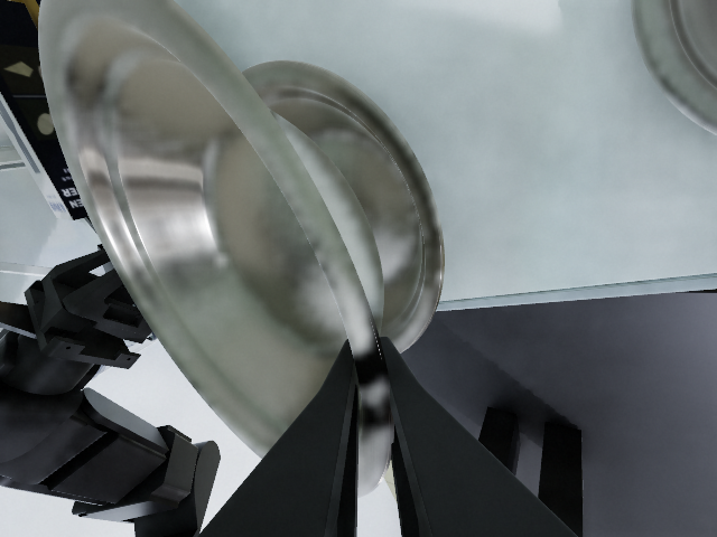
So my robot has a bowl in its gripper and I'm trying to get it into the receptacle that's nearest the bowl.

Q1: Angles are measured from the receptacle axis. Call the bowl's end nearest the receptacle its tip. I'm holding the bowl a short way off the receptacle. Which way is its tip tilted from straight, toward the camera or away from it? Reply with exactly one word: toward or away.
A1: toward
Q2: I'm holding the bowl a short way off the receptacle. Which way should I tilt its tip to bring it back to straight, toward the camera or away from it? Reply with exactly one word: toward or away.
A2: away
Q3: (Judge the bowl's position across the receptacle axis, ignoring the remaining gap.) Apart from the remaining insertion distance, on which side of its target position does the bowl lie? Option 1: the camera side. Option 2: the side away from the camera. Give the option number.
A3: 1
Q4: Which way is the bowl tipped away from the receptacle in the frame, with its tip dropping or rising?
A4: dropping
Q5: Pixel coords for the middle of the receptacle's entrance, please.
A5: (295, 243)
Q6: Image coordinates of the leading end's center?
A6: (284, 252)
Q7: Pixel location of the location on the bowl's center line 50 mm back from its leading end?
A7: (216, 284)
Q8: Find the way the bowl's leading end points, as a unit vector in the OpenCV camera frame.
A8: [0.59, -0.41, 0.69]
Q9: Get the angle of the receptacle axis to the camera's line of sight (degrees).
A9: 51°
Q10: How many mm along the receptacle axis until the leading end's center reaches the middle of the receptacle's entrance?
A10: 37 mm
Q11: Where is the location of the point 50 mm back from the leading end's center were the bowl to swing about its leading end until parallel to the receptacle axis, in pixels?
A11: (219, 286)
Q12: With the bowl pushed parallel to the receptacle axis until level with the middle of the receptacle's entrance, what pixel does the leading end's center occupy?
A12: (319, 233)
